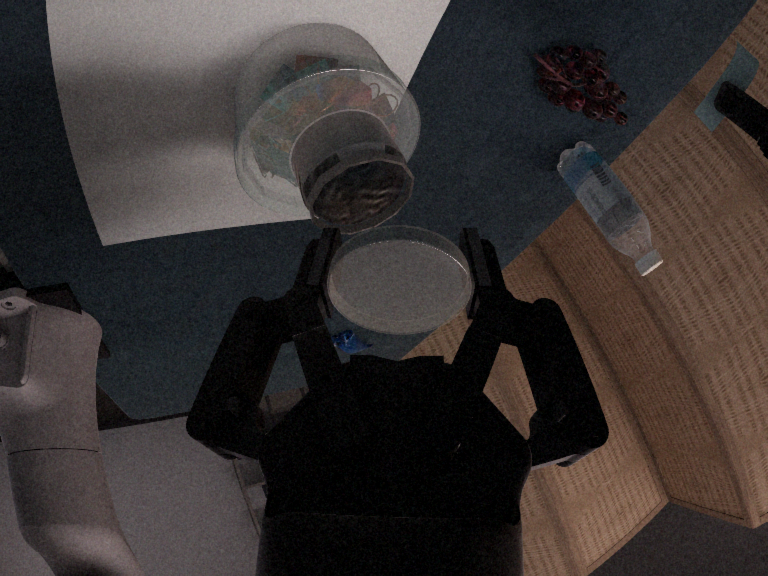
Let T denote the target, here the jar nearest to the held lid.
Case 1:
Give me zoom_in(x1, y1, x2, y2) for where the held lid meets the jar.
zoom_in(240, 80, 480, 320)
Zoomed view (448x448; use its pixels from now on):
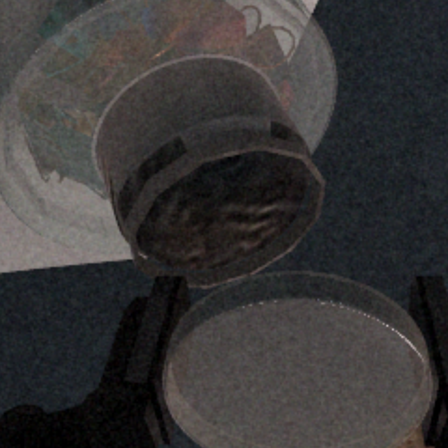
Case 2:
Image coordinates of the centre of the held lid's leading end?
[297, 373]
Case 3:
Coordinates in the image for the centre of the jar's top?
[230, 224]
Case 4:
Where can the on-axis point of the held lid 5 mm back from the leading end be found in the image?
[297, 390]
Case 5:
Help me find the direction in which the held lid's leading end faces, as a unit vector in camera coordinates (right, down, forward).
[0.05, -0.75, 0.66]
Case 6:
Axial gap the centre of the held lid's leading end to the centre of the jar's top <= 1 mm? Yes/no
No
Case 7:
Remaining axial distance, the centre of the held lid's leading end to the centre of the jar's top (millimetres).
43.6 mm
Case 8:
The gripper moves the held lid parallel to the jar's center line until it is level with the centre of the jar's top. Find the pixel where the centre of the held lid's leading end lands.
[231, 229]
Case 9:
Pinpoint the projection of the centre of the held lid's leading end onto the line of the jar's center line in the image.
[297, 369]
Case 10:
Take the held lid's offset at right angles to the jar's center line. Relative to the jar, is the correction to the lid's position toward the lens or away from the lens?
Toward the lens
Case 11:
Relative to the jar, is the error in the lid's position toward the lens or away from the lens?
Away from the lens
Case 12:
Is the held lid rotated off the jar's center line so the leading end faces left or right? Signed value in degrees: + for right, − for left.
19
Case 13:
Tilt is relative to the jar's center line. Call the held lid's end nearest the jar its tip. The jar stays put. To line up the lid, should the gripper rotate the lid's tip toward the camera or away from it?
Rotate the tip 22° toward the camera.
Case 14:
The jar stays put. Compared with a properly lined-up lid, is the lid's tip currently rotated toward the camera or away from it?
The tip is rotated 22° away from the camera.
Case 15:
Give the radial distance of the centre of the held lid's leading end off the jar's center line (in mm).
2.2
